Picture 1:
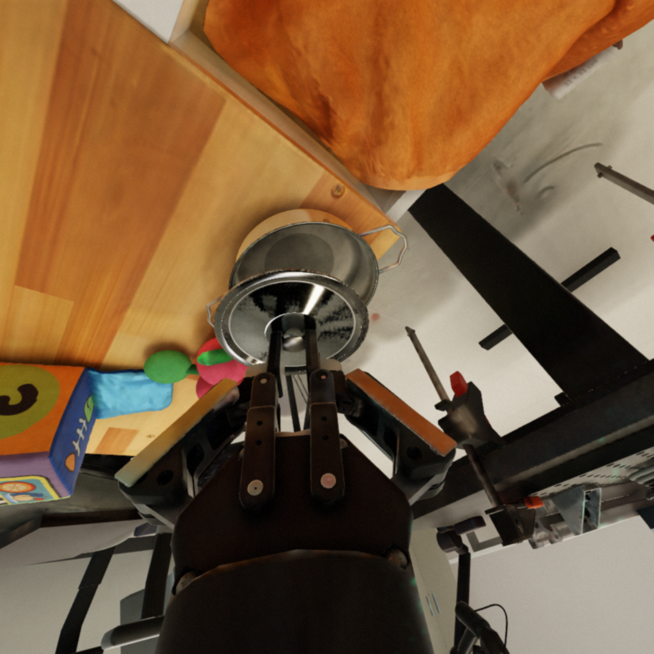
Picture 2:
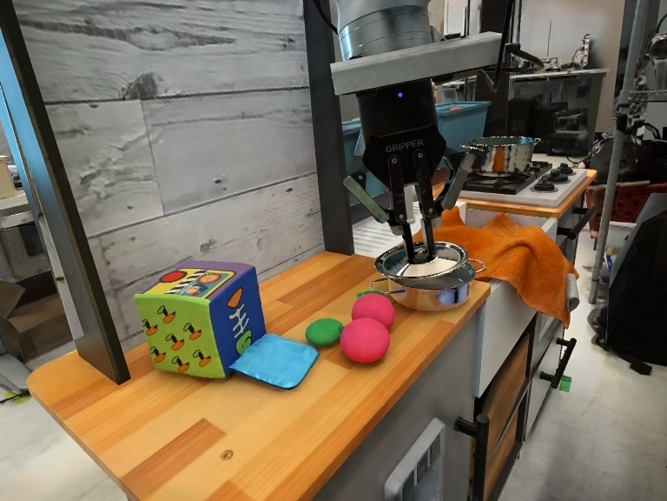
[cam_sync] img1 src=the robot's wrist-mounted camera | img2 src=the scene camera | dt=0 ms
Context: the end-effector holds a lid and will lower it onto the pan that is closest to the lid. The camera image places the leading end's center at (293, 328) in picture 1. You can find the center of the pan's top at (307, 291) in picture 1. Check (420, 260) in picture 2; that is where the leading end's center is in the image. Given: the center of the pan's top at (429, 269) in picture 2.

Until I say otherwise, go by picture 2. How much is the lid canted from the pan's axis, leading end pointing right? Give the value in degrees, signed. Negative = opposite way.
+7
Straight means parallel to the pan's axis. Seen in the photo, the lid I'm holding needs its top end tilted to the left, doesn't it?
No
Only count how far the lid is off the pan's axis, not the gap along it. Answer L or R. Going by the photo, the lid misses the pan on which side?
L
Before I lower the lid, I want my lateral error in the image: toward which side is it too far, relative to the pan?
The left.
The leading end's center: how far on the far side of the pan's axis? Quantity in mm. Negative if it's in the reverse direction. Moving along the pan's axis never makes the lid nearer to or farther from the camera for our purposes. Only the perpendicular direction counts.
-17.3
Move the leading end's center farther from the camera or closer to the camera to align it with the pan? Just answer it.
farther
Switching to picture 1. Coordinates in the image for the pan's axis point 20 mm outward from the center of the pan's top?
(312, 312)
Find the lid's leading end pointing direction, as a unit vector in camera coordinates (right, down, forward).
[-0.09, -0.73, 0.68]
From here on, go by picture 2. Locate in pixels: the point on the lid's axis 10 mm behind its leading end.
(419, 251)
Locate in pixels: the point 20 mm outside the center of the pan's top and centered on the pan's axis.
(429, 252)
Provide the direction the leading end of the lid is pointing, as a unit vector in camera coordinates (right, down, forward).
[0.19, 0.92, 0.35]
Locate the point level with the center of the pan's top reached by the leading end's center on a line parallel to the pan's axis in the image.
(420, 275)
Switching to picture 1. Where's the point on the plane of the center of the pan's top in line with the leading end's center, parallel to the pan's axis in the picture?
(289, 310)
